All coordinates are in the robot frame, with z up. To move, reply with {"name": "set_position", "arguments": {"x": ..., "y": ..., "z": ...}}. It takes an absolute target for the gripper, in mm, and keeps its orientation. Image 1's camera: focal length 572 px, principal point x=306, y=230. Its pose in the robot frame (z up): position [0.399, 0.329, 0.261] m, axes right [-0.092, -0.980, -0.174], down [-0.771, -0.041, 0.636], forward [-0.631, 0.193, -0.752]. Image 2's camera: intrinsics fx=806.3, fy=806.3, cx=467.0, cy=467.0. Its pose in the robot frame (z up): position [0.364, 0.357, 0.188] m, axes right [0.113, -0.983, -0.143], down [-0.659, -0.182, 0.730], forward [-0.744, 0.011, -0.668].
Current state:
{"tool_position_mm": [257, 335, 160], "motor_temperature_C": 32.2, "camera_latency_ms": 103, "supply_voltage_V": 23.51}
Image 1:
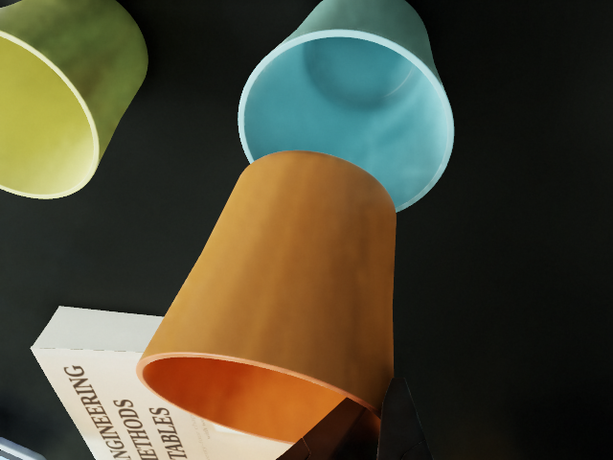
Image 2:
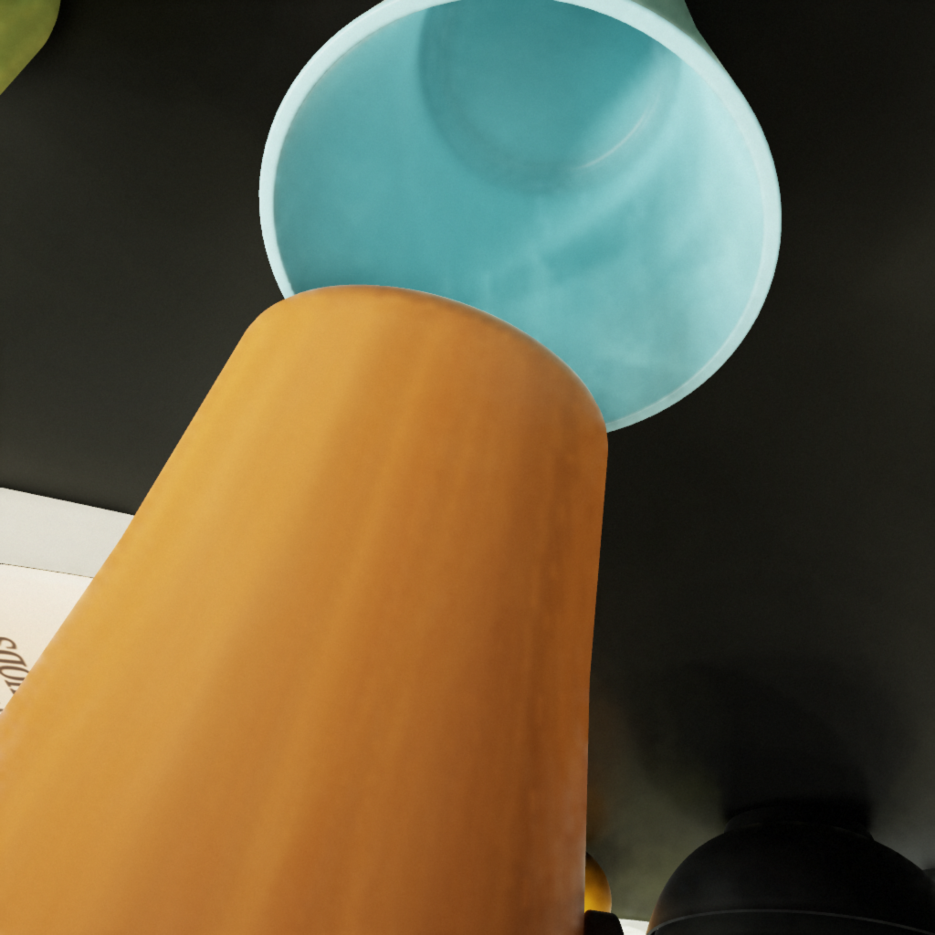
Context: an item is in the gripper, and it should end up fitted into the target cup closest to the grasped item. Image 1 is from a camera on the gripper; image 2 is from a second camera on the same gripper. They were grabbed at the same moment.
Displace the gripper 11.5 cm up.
{"name": "set_position", "arguments": {"x": 257, "y": 335, "z": 275}}
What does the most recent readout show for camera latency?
103 ms
